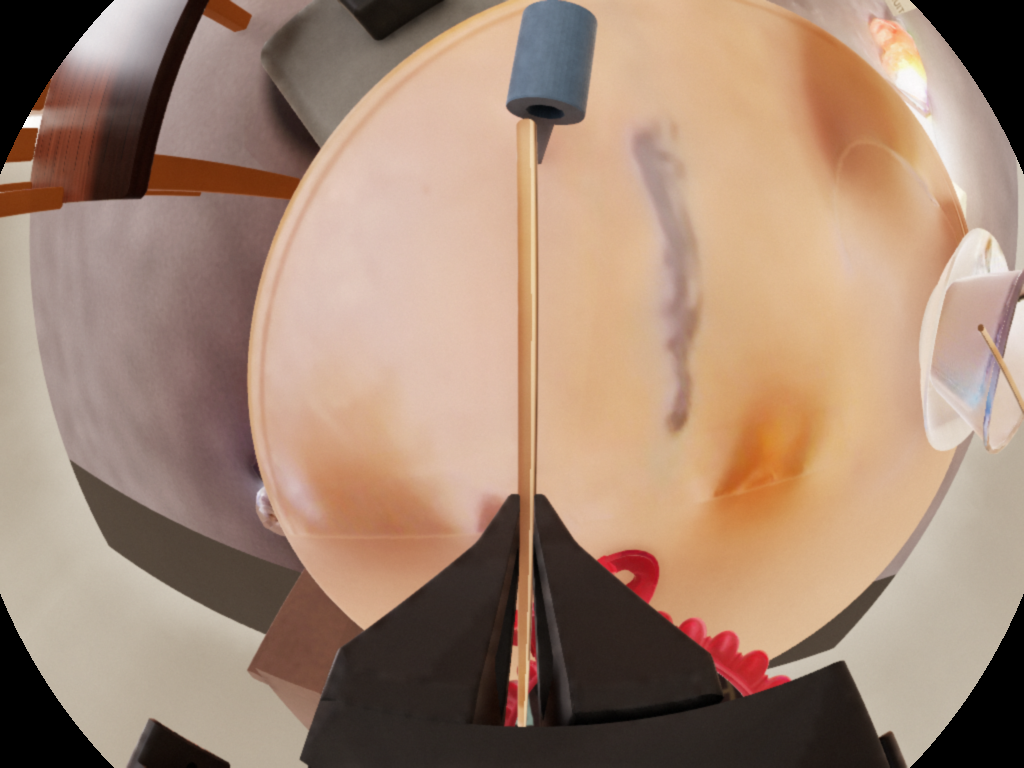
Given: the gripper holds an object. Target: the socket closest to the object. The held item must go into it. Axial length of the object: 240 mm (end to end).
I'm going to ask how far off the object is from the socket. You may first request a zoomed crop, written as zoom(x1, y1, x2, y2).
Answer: zoom(470, 90, 600, 220)
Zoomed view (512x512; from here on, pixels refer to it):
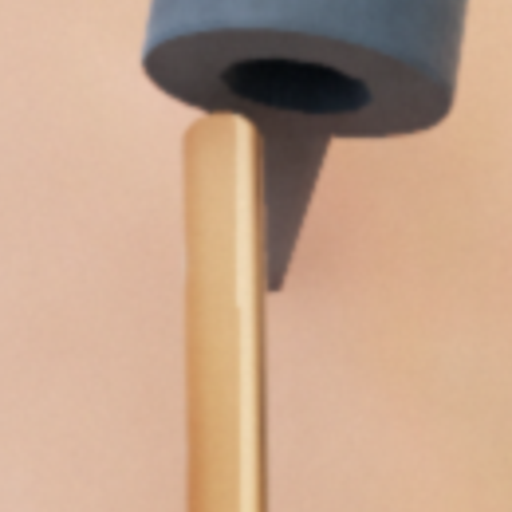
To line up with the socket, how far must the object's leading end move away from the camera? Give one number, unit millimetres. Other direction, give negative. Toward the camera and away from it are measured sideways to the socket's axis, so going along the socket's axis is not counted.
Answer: -6
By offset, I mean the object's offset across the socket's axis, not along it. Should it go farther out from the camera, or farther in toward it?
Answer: Farther in toward the camera, 6 mm.
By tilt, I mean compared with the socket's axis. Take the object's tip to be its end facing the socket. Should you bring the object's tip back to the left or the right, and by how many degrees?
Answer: The right, 8°
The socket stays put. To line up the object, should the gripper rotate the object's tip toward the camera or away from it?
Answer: Rotate the tip 11° toward the camera.
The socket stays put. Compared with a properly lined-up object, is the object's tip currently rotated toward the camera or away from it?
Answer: The tip is rotated 11° away from the camera.
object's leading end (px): (221, 127)
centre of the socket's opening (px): (296, 87)
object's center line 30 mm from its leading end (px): (226, 508)
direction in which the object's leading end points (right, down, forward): [0.00, -0.99, -0.17]
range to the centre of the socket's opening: 11.0 cm
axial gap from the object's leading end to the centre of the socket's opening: 2 mm
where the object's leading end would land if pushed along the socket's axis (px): (225, 105)
